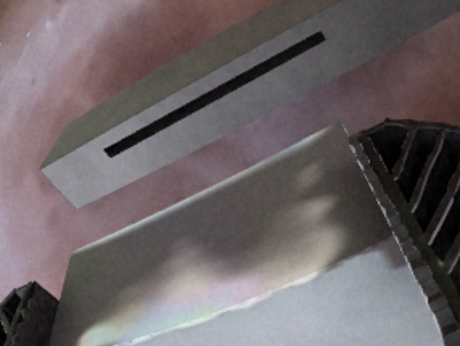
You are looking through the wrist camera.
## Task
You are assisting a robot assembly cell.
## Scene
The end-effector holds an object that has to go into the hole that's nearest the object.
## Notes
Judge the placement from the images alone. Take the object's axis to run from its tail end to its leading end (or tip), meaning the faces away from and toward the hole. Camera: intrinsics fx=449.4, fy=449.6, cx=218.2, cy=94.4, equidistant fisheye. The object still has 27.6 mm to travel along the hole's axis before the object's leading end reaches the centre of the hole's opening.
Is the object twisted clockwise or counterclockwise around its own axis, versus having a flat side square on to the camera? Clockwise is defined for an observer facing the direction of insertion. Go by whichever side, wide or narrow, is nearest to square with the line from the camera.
counterclockwise

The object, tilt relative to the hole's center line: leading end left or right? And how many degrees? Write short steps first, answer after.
Leading end at (192, 199)
20 mm back along its center line: (189, 291)
If it were straight, that would be at (181, 289)
The difference has a component of 8.1 px right
At about 7.18 px/mm, that's 8.1 / 7.18 = 1.1 mm
Its tail end leans asin(1.1 / 20) = 3° that way, so its leading end points left
=> 3° left

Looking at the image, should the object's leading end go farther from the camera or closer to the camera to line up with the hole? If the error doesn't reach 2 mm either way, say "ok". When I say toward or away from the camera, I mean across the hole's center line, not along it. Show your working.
Leading end at (192, 199), hole at (206, 99)
Gap along the axis ≈ 27.6 mm
Pushed straight in, it lands at (203, 120)
Its miss has a component of 20.5 px farther from the camera
Scale that way ≈ 3.94 px/mm
Offset = 20.5 / 3.94 = 5.2 mm
=> closer

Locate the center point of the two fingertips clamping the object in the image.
(212, 260)

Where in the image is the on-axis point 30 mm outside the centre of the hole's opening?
(195, 185)

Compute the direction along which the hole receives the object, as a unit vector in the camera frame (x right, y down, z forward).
[0.04, -0.45, 0.89]

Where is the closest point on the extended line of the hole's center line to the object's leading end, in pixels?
(196, 176)
